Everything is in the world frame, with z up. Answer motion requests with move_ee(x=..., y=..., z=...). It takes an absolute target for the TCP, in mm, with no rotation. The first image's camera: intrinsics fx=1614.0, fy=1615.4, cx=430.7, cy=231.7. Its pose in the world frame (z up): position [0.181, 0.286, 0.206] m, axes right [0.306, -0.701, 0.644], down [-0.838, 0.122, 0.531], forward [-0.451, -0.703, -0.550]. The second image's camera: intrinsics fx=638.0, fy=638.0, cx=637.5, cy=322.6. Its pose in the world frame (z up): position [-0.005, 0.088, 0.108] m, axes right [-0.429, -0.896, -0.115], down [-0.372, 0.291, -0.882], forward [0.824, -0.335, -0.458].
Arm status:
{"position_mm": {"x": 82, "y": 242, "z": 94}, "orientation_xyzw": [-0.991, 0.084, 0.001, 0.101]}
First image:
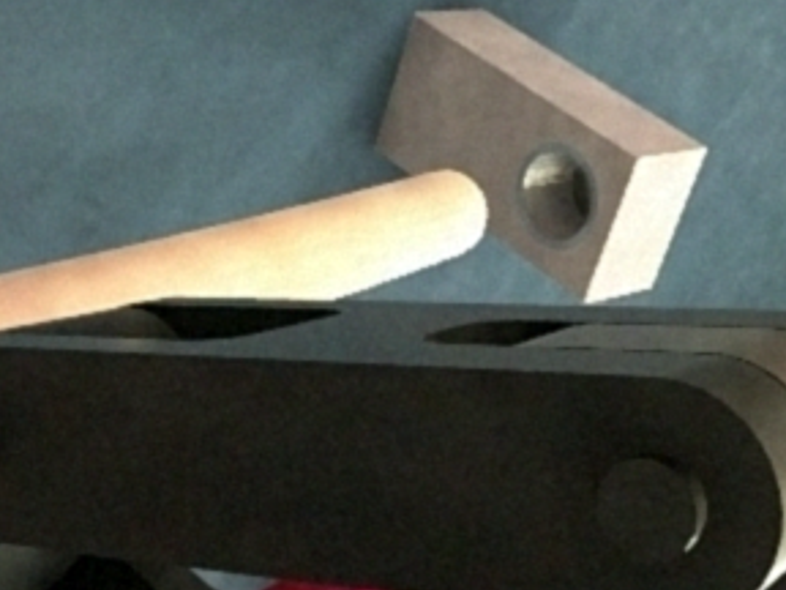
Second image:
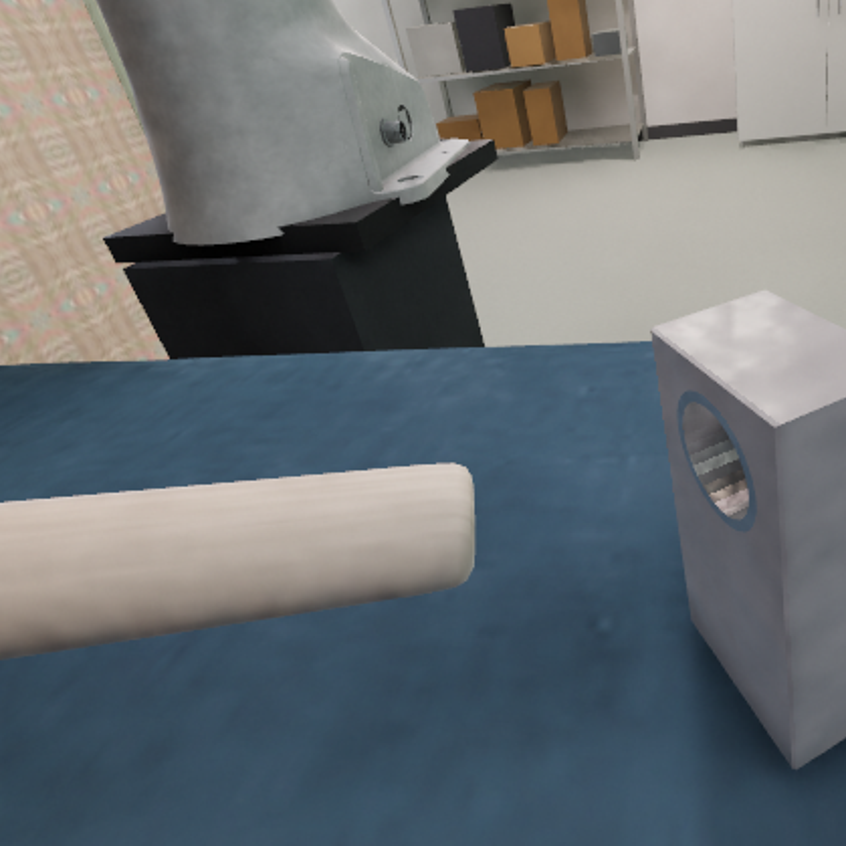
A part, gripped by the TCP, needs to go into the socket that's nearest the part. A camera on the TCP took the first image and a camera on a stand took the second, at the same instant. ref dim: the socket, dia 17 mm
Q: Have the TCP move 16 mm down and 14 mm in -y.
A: move_ee(x=82, y=228, z=78)

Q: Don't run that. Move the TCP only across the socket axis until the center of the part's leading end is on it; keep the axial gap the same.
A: move_ee(x=79, y=242, z=91)

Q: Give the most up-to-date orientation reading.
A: [-0.991, 0.084, 0.001, 0.101]
